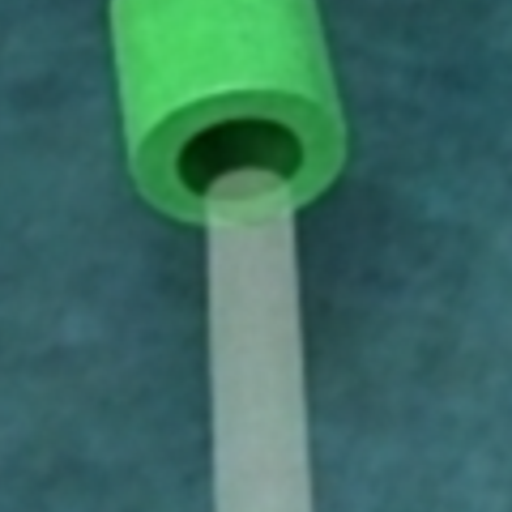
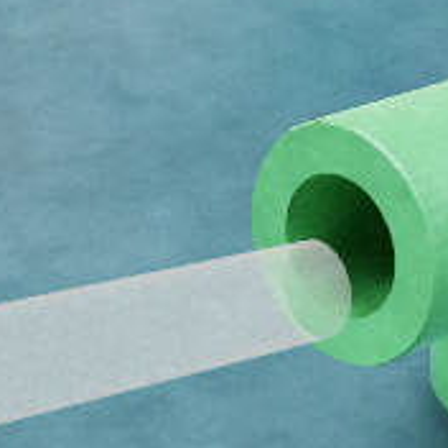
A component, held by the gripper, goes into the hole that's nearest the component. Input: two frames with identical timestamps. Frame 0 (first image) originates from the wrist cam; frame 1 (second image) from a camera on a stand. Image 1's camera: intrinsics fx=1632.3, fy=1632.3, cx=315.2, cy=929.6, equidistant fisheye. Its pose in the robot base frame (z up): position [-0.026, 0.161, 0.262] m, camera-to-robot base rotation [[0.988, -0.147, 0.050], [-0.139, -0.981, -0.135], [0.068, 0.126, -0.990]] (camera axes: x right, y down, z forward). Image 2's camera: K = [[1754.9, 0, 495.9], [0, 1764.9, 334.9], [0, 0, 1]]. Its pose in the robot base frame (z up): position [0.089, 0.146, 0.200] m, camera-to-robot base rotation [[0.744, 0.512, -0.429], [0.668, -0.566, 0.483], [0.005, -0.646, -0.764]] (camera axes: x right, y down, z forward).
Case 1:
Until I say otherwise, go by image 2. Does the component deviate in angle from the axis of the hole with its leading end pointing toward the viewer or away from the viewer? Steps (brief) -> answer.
If it were straight, the component would be seen about 48° from end-on
It's seen about 50° from end-on
Its back end leans 50 - 48 = 2° away from the viewer, so its leading end points toward the viewer
So: Toward

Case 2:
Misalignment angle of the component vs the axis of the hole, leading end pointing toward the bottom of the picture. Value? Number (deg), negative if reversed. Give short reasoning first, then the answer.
Leading end at [317, 289]
30 mm back along its center line: [87, 343]
If it were straight, that would be at [104, 373]
The difference has a component of 34.2 px toward the top of the picture
At about 10.3 px/mm, that's 34.2 / 10.3 = 3.3 mm
Its back end leans asin(3.3 / 30) = 6° that way, so its leading end points toward the bottom of the picture
So: 6

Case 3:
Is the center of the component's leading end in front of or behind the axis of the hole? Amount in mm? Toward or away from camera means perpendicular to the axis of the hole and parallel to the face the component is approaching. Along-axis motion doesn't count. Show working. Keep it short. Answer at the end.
Image 2: leading end at [317, 289], hole at [339, 246]
Image 1: leading end at [249, 197], hole at [240, 160]
Let g be the gap along the axis, d the offset away from image 2's camera, and s the offset downward in image 2
s ≈ 3.5 mm
In image 2 it looks 3.9 mm out along the axis: 0.73 g + 0.68 d - 0.01 s = 3.9
In image 1 it looks 0.3 mm across the axis (right is positive): -0.76 d + 0.65 s = 0.3
Solving: g = 3.0 mm, d = 2.6 mm
So: 2.6 mm behind
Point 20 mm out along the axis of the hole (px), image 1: [261, 280]
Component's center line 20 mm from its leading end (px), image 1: [254, 314]
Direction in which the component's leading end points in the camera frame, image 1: [-0.05, -0.95, 0.29]
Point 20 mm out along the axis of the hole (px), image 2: [204, 296]
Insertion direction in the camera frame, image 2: [0.62, -0.29, 0.73]
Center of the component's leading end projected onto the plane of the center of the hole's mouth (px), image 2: [335, 282]
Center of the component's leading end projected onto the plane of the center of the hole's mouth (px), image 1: [246, 180]

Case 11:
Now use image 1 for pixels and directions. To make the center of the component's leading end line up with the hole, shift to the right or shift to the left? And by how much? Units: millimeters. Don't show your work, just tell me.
0.3 mm left
